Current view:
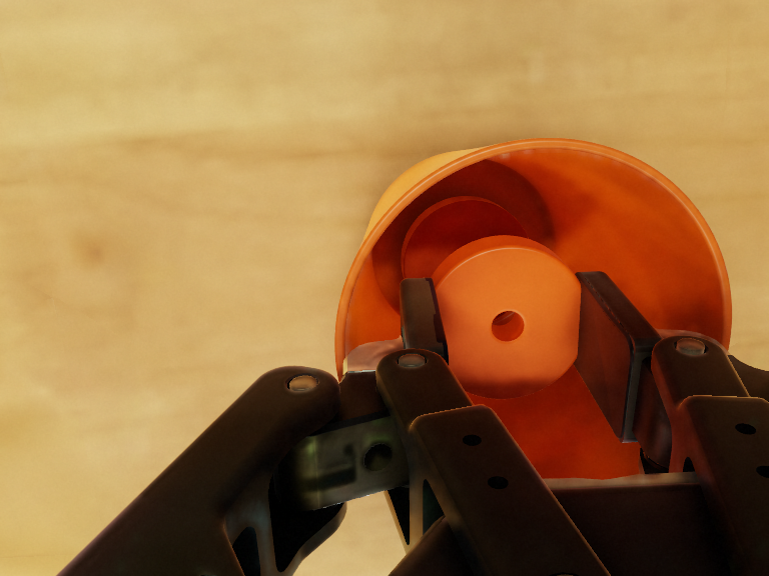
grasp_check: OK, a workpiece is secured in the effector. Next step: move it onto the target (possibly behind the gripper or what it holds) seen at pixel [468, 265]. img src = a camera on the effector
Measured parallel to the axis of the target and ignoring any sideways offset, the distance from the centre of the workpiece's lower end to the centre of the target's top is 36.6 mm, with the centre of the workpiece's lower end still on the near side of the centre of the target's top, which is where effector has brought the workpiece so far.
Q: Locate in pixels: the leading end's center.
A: (498, 310)
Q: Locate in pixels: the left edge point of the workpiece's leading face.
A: (420, 311)
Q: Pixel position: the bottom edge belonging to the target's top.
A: (466, 328)
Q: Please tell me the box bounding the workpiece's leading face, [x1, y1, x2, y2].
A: [420, 234, 576, 381]
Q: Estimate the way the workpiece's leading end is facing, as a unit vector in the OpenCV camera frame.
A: [-0.04, -0.32, 0.95]
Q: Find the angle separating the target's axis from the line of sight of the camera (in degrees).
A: 17°
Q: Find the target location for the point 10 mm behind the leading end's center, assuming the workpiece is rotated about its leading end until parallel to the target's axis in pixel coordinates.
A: (508, 323)
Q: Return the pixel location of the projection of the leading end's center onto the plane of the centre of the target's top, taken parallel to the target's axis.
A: (470, 271)
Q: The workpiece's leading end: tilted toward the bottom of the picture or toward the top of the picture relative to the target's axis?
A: up
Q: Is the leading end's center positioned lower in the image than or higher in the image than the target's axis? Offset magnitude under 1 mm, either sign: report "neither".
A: lower
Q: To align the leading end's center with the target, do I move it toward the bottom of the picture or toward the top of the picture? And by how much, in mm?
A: up, 2 mm
